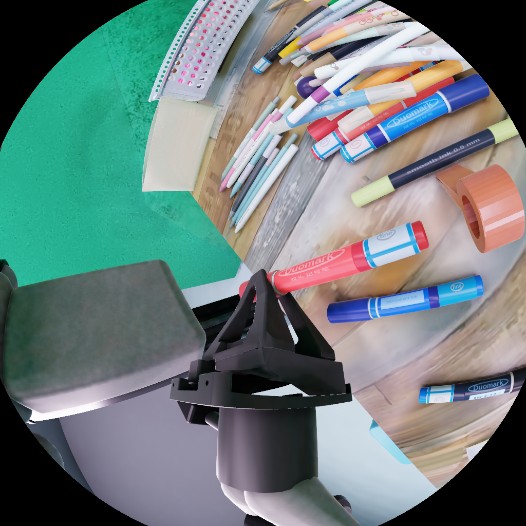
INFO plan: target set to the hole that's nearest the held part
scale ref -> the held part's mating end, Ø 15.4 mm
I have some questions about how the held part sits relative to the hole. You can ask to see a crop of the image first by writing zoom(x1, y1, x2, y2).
zoom(316, 130, 526, 340)
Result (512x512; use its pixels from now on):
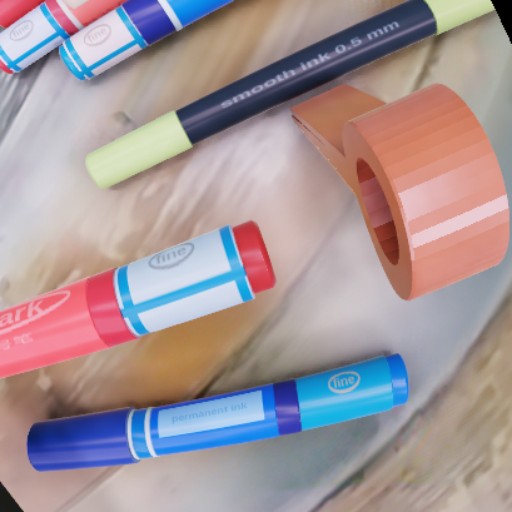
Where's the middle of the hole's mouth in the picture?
(378, 211)
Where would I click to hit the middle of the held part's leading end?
(267, 251)
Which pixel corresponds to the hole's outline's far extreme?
(368, 215)
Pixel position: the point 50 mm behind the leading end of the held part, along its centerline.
(65, 323)
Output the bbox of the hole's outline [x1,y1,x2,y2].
[356, 157, 399, 265]
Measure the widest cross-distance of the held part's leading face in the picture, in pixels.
72 px
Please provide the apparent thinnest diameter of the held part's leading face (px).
1 px
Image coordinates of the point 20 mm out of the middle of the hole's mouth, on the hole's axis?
(291, 245)
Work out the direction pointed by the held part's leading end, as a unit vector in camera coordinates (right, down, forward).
[0.62, -0.28, -0.73]
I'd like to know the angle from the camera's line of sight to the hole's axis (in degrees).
76.2°
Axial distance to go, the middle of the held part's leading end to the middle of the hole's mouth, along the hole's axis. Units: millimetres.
25.1 mm
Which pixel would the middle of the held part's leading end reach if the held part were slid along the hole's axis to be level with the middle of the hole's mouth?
(373, 210)
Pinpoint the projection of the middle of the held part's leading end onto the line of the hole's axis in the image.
(268, 254)
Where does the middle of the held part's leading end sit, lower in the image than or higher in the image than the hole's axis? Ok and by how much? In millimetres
higher, 0.5 mm
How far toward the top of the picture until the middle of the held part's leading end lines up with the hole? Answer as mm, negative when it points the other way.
-0.5
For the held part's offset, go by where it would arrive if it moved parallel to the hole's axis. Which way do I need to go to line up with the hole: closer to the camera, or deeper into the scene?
Closer to the camera.
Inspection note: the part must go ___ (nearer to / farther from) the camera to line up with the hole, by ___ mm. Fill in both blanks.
Nearer to, 3.7 mm
